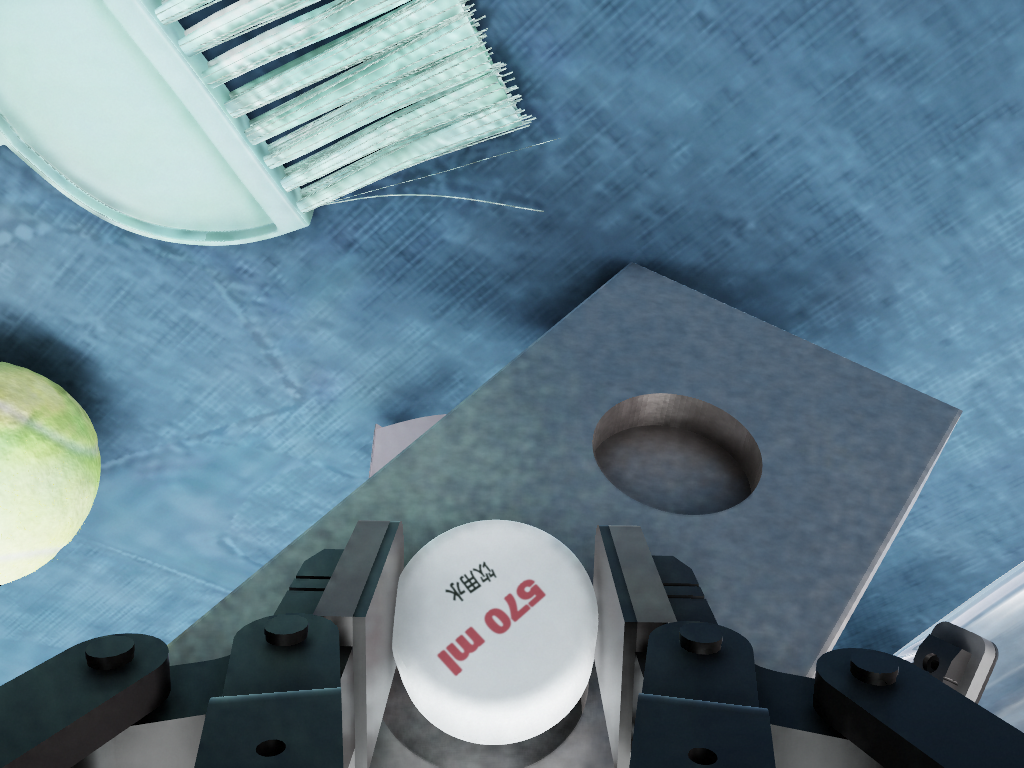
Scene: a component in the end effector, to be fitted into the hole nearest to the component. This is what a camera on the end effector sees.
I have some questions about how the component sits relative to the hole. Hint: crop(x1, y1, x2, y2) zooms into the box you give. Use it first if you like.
crop(310, 298, 780, 768)
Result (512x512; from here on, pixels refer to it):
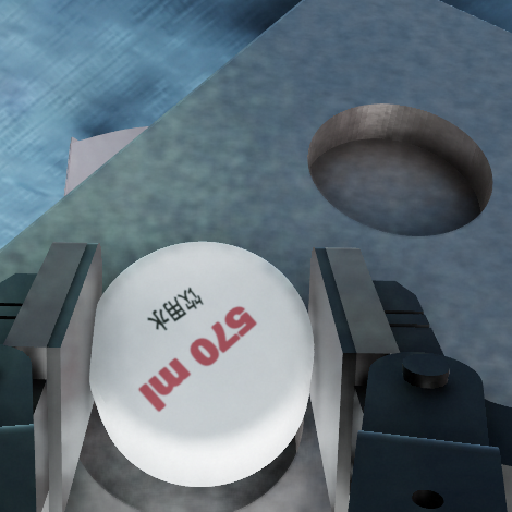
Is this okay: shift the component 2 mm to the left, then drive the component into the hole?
Not yet. Tilt the component's rear end 5° to the right and 13° further from the camera, pivoting on its leading end. Then make that move, and guide it straight in.
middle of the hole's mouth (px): (186, 407)
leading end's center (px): (203, 382)
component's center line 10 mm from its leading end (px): (200, 358)
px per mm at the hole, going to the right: 6.4
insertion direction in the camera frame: [-0.07, 0.74, 0.66]
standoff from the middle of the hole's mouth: 6 mm
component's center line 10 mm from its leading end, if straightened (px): (207, 344)
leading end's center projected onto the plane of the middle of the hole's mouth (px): (201, 403)
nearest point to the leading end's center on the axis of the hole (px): (188, 387)
